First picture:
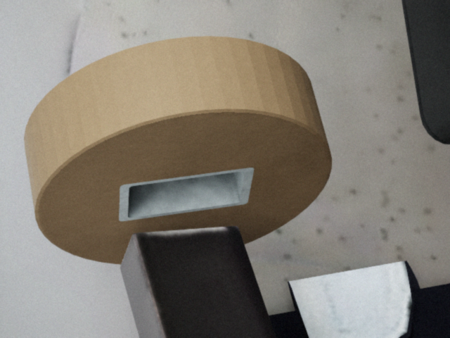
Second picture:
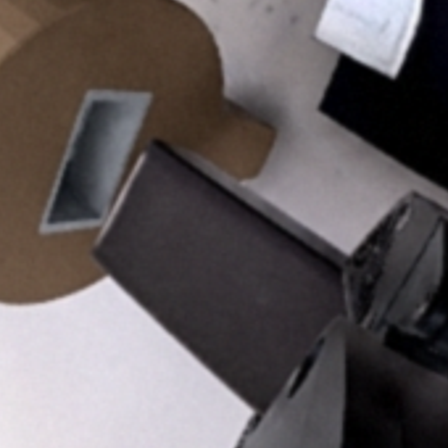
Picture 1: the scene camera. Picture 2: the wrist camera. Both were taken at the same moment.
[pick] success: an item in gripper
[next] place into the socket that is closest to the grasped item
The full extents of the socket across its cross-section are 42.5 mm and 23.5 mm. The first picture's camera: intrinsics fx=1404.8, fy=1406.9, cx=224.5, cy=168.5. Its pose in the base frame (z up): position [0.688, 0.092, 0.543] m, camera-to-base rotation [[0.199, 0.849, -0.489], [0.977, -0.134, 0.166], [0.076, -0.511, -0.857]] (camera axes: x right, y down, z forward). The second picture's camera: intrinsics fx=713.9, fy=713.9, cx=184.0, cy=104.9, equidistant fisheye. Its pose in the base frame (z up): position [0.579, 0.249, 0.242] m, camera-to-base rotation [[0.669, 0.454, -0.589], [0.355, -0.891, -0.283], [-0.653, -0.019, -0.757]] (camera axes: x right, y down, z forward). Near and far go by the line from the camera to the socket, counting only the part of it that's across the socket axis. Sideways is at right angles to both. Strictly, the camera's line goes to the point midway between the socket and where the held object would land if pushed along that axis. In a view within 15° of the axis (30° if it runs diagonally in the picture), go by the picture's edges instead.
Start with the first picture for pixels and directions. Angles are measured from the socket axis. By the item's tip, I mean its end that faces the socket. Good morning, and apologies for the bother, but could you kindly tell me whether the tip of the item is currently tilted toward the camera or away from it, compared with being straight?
Away
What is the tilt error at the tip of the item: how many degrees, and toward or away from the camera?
5° away from the camera
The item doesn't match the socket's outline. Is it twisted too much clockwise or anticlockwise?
clockwise
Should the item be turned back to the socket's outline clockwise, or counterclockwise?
counterclockwise
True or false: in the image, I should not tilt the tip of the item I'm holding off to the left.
True
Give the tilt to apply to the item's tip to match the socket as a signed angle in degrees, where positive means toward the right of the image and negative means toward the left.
+5°
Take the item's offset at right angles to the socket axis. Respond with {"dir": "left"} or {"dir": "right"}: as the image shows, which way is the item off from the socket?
{"dir": "left"}
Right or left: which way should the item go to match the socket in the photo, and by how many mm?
Right, 6.4 mm
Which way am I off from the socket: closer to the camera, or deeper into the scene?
Deeper into the scene.
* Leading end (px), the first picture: x=178, y=245
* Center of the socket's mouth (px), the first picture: x=185, y=194
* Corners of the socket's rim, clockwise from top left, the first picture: x=129, y=186, x=245, y=170, x=239, y=202, x=127, y=218
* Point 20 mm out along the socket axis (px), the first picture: x=196, y=242
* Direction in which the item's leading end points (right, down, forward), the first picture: [-0.27, -0.78, 0.56]
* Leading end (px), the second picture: x=142, y=203
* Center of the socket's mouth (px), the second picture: x=95, y=163
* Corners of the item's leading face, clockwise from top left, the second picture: x=149, y=135, x=196, y=152, x=136, y=264, x=86, y=256
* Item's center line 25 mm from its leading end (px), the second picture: x=194, y=245
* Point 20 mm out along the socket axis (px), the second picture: x=136, y=198
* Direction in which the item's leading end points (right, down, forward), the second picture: [-0.62, -0.39, 0.68]
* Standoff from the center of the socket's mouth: 15.8 mm
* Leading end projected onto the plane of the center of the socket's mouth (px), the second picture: x=110, y=176
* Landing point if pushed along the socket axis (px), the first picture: x=170, y=208
